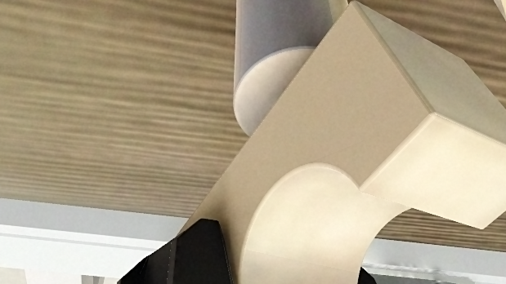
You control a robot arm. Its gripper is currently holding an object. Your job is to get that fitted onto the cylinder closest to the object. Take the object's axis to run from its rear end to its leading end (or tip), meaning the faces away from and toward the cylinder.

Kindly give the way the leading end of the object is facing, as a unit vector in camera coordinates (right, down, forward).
[-0.22, -0.70, 0.68]

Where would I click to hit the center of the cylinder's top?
(301, 106)

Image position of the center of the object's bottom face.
(308, 155)

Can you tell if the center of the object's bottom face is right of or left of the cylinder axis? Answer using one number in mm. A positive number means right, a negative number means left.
0.2

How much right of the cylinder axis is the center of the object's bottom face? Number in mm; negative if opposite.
0.2

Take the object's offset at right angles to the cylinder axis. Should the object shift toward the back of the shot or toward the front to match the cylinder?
Toward the front

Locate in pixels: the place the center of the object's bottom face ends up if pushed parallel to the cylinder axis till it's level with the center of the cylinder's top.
(303, 108)

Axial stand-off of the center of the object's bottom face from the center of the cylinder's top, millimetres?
14.9 mm

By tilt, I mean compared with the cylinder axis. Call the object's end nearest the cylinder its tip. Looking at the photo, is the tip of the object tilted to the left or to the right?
To the left.

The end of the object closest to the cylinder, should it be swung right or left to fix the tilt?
It should be swung right.

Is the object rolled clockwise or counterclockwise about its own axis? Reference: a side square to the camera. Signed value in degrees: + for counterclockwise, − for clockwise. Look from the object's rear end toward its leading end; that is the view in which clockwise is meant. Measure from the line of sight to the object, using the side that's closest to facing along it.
36

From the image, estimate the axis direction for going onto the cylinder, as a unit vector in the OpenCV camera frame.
[0.01, -0.71, 0.70]

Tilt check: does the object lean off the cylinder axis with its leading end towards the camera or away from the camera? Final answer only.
Towards

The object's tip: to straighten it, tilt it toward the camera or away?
Away, by 3°.
